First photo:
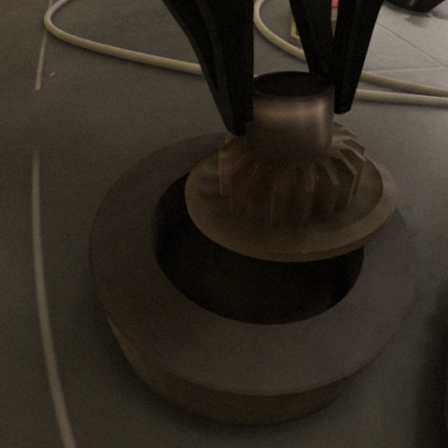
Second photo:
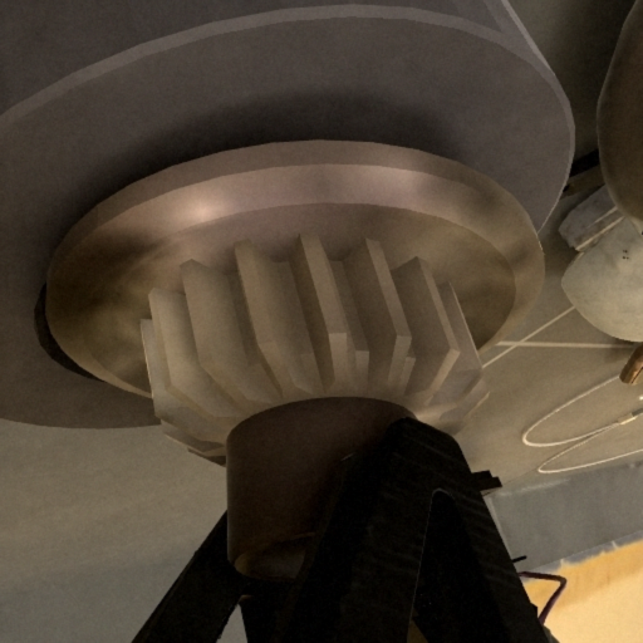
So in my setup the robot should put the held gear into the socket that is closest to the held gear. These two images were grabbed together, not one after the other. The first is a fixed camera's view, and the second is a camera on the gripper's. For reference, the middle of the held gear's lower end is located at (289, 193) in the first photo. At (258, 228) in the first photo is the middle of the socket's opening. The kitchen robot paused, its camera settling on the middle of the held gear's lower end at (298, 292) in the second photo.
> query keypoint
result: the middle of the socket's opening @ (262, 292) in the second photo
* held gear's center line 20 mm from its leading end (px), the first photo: (288, 148)
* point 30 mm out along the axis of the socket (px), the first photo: (267, 169)
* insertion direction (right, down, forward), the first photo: [-0.13, 0.75, 0.65]
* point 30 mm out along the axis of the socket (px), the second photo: (309, 431)
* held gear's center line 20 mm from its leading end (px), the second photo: (310, 398)
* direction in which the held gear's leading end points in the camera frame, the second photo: [-0.11, -0.87, 0.48]
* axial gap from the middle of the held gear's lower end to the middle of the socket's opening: 0.99 cm
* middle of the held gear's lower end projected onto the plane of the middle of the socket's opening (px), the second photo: (282, 246)
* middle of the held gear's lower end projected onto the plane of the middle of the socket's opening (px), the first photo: (285, 210)

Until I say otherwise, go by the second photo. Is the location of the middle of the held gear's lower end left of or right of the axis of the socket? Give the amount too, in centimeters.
0.64 cm right

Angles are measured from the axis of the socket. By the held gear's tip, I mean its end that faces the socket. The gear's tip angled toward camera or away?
away

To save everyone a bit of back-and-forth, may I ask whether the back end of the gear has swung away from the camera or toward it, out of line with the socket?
Toward

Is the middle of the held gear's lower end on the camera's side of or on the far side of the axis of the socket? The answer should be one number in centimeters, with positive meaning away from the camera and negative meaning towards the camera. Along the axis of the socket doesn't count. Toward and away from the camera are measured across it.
-1.41

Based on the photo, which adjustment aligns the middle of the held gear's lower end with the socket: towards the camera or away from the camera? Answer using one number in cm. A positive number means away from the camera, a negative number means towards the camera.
+1.41

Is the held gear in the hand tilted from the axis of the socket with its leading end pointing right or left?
right

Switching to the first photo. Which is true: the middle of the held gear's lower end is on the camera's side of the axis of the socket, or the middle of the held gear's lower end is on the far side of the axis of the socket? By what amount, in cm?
1.23 cm to the far side
